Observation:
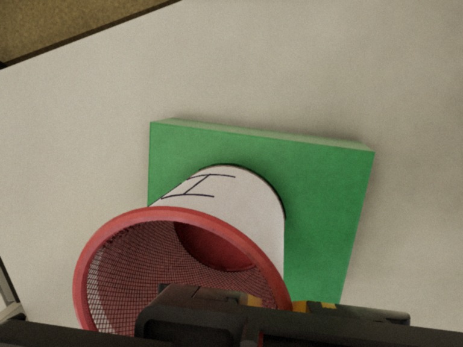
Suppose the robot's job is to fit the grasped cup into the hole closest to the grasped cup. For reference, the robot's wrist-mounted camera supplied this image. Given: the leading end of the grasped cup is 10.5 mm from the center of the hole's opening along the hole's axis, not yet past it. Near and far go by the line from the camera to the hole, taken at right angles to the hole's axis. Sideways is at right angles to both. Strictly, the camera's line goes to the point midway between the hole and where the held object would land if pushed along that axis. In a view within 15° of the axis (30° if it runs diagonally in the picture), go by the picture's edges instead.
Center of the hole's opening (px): (227, 219)
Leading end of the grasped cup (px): (226, 220)
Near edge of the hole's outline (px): (253, 169)
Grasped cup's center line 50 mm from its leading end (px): (207, 256)
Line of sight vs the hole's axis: 26°
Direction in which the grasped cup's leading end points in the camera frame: [0.20, -0.25, 0.95]
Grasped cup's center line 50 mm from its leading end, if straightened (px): (207, 256)
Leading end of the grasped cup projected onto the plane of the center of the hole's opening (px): (229, 214)
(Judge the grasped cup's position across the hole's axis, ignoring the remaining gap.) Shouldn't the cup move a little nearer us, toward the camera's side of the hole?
No
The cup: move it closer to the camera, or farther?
Farther
